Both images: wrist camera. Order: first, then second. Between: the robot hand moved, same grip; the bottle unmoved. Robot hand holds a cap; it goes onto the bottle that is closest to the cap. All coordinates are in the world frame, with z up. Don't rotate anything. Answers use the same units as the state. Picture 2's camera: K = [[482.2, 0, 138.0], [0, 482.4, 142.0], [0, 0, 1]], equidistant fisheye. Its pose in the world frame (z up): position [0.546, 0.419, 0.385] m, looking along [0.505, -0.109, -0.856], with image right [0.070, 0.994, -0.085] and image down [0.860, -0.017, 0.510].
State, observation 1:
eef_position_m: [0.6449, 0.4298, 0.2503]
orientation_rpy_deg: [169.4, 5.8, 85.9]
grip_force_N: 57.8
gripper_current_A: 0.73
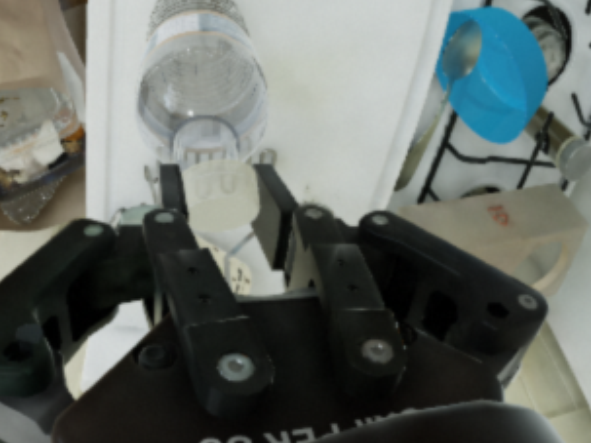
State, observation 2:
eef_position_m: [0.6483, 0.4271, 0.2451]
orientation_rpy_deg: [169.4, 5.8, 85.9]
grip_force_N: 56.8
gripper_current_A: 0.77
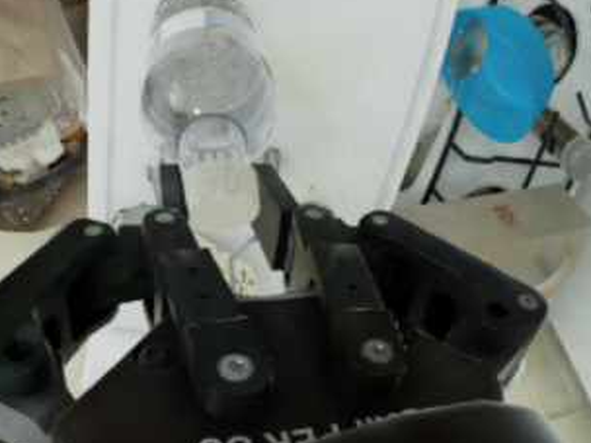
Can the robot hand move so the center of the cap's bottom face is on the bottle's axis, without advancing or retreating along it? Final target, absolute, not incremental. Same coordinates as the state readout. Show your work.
Now at [0.6483, 0.4271, 0.2451]
Move by [-0.0002, -0.0006, 0.0000]
x: 0.6483 - 0.0002 = 0.6481
y: 0.4271 - 0.0006 = 0.4265
z: 0.2451 + 0.0000 = 0.2451
Final answer: [0.6481, 0.4265, 0.2451]
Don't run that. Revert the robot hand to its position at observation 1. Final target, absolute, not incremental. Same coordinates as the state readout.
[0.6449, 0.4298, 0.2503]
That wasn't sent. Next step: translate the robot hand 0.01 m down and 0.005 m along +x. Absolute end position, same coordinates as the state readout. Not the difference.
[0.6533, 0.4271, 0.2351]
